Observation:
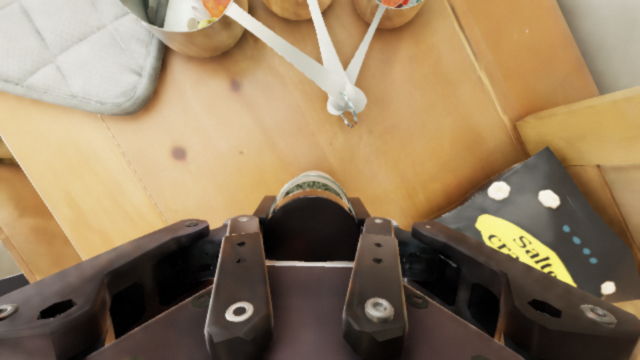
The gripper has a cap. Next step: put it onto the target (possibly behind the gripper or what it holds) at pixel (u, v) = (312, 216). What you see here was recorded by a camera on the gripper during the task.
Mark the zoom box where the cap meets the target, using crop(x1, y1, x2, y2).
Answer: crop(200, 150, 400, 350)
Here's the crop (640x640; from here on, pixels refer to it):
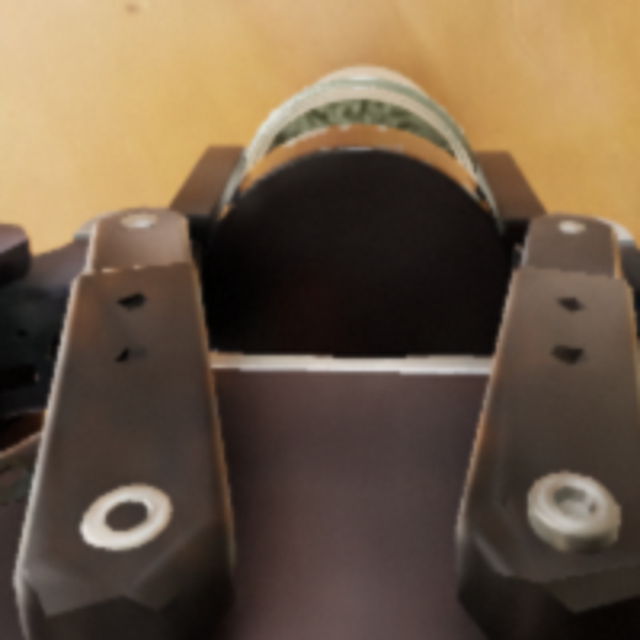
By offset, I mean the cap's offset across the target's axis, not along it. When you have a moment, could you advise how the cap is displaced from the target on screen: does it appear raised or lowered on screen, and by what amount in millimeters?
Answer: Lowered, 6.3 mm
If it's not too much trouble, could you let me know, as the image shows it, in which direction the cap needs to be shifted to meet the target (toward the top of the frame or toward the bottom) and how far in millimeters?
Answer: Toward the top of the frame, 6.3 mm
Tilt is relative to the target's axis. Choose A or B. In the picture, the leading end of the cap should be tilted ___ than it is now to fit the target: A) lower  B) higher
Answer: A
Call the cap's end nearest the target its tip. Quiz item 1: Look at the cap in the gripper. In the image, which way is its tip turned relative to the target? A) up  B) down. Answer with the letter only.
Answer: A
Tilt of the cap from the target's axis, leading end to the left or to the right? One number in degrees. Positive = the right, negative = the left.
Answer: 1
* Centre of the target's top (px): [358, 213]
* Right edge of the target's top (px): [481, 213]
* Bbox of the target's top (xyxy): [237, 92, 480, 332]
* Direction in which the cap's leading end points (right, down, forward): [0.00, -0.23, 0.97]
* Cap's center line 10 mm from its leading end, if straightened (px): [358, 280]
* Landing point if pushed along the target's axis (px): [359, 251]
